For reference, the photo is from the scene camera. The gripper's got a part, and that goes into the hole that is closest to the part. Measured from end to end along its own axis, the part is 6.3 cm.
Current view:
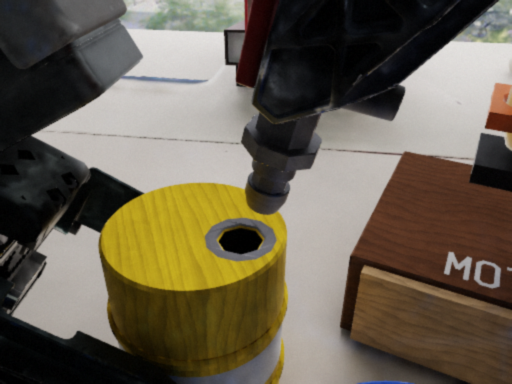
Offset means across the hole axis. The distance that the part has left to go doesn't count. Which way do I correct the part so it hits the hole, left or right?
left
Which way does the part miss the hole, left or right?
right
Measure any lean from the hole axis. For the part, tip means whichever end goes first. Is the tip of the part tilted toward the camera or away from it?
away
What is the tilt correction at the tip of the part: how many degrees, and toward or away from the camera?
6° toward the camera
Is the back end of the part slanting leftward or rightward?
It slants rightward.
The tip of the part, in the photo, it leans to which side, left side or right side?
left
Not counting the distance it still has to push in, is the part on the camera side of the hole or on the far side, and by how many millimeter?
On the camera side, 6 mm.
